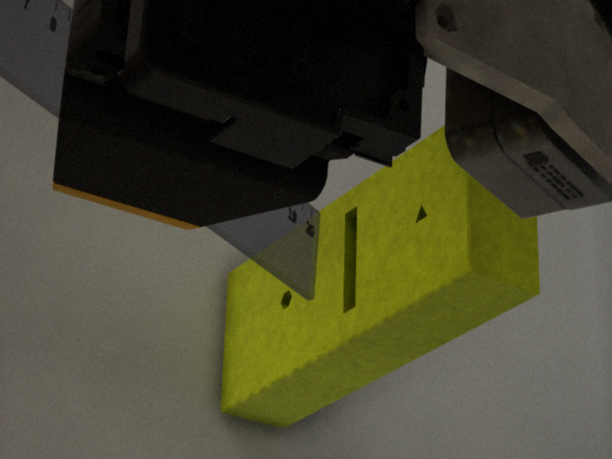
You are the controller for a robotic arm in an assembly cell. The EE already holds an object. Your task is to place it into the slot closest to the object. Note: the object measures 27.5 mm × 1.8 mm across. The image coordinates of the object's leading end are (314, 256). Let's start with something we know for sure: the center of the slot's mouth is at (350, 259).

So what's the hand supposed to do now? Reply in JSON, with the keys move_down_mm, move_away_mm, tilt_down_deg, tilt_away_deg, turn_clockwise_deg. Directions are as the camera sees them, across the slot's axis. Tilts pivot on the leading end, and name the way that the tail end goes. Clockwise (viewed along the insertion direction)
{"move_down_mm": -2.2, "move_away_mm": -4.0, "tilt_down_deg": 13, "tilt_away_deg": 25, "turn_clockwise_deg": -3}
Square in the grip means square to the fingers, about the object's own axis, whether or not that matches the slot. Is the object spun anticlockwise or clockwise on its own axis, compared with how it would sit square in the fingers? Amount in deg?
clockwise, 1 degree
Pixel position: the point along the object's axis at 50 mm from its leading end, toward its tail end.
(221, 184)
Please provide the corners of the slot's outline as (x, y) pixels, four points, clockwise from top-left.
(345, 214), (357, 206), (355, 306), (343, 313)
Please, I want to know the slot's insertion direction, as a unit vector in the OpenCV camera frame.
[0.84, 0.27, 0.47]
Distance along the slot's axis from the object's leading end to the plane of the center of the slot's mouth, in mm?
9.2 mm
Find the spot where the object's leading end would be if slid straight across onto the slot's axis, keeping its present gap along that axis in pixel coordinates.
(323, 251)
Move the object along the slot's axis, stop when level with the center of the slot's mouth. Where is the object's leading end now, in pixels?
(341, 264)
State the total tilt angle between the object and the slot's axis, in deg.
28 degrees
